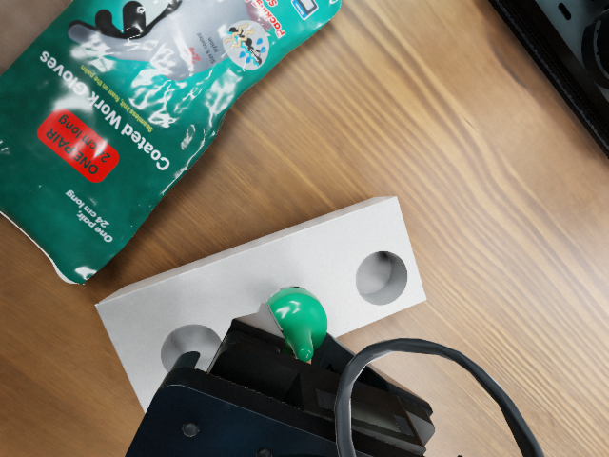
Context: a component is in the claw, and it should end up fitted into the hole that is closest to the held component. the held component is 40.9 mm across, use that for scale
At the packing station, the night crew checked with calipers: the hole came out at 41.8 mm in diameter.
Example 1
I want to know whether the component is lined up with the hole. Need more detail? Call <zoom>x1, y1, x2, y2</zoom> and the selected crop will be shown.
<zoom>200, 230, 340, 370</zoom>
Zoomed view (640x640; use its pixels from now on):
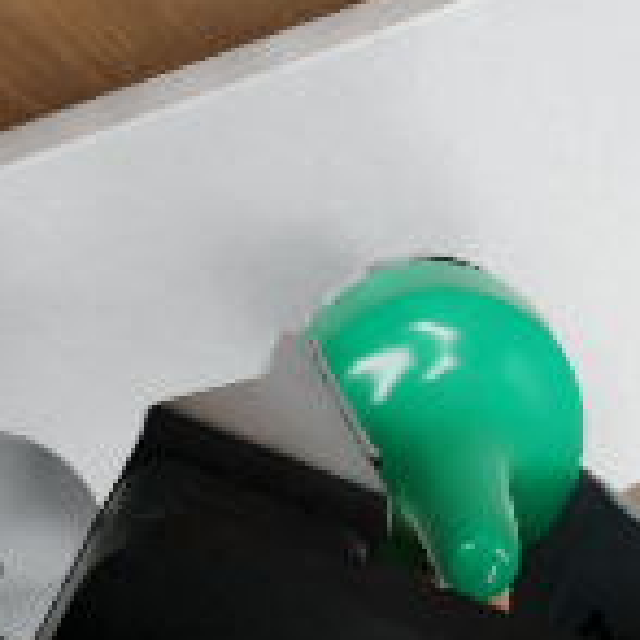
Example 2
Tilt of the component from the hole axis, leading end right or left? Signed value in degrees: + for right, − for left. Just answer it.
-1
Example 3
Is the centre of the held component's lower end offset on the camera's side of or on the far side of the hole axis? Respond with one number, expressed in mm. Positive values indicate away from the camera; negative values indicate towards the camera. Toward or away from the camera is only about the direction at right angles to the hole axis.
-6
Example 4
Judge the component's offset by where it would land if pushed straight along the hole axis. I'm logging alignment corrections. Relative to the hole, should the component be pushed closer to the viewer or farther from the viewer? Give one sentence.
It should be pushed farther from the viewer.
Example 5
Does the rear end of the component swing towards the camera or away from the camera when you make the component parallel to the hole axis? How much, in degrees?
Away, 1°
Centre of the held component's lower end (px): (426, 403)
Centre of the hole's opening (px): (418, 383)
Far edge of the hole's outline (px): (453, 502)
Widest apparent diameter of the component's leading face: 295 px
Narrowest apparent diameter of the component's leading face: 275 px
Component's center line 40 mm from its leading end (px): (470, 537)
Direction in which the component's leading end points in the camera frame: [-0.16, -0.06, 0.98]
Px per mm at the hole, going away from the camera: 6.0
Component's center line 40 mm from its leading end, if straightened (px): (468, 545)
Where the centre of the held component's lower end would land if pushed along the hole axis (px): (409, 347)
